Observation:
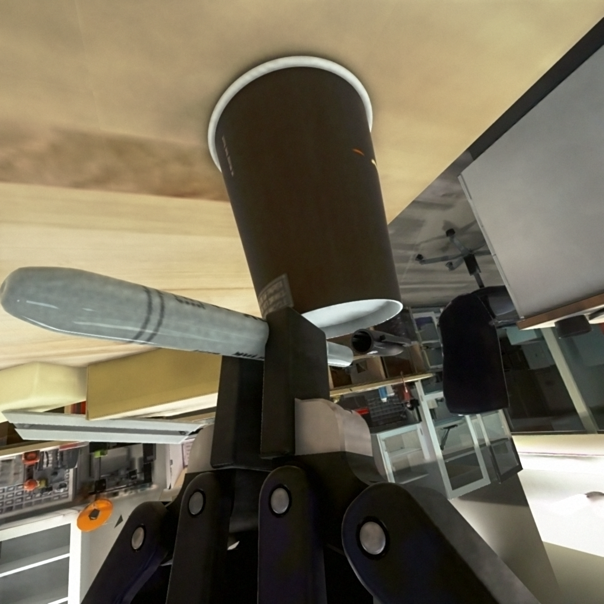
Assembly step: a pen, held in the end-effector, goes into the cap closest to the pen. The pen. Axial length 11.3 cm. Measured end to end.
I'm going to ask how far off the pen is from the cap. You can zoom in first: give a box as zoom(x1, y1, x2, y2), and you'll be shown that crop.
zoom(310, 300, 410, 400)
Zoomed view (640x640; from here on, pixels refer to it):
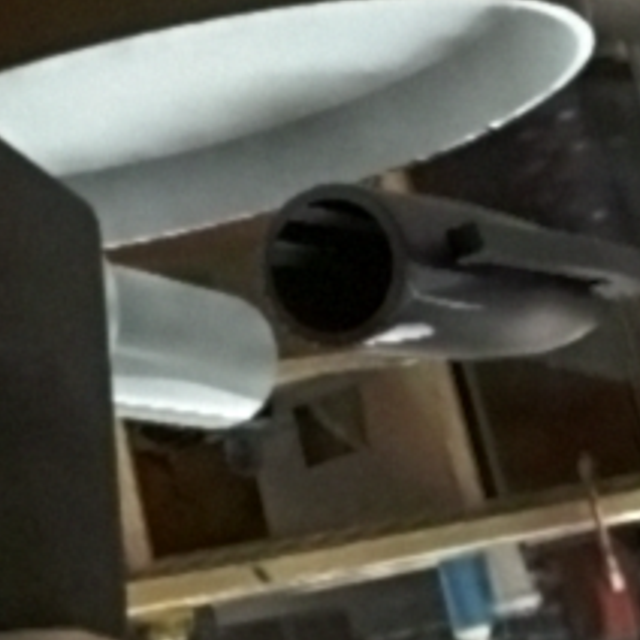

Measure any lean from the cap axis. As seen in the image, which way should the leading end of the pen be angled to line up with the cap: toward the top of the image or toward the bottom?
top

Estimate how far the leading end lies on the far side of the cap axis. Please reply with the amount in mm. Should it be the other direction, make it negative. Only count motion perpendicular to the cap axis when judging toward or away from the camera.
-3

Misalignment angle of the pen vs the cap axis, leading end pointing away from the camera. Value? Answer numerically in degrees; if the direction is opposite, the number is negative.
6
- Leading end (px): [215, 360]
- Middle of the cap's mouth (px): [330, 265]
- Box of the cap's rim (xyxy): [271, 197, 393, 333]
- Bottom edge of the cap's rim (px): [326, 334]
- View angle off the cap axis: 28 deg
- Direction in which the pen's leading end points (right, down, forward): [0.52, 0.22, 0.82]
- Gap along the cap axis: 21 mm
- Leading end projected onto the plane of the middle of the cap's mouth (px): [357, 367]
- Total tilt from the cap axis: 7 deg
